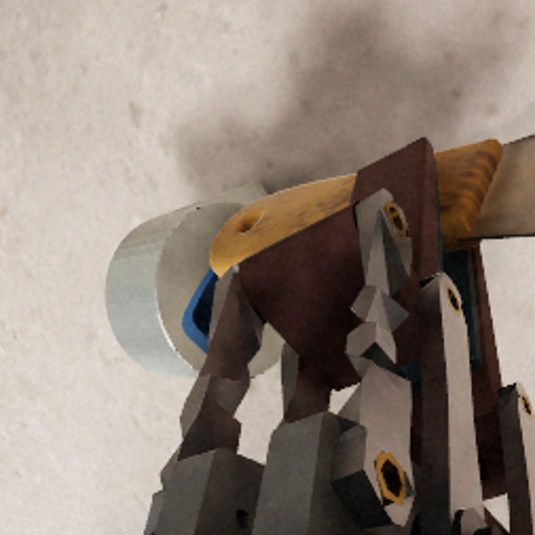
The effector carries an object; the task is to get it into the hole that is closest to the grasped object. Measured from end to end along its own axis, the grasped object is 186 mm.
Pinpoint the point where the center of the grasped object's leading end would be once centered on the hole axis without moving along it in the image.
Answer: [246, 290]

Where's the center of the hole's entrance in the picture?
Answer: [234, 291]

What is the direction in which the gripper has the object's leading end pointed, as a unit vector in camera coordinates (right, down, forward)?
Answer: [-0.78, 0.15, 0.61]

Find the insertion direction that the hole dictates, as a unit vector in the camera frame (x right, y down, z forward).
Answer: [-0.76, 0.10, 0.65]

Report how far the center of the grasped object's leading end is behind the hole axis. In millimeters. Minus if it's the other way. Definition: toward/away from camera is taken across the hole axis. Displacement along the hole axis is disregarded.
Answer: -3.7

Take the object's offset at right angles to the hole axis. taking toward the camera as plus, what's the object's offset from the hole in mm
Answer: +3.7 mm

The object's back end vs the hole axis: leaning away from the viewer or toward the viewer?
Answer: Away

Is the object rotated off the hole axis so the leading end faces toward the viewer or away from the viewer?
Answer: Toward

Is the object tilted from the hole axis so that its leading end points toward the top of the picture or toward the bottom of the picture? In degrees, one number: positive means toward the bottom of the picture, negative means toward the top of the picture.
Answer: 3

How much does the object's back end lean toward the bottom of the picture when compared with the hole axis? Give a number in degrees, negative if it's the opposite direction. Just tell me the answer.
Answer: -3

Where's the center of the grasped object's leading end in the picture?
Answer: [232, 248]

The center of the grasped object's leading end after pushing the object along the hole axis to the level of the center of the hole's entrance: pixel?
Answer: [220, 250]
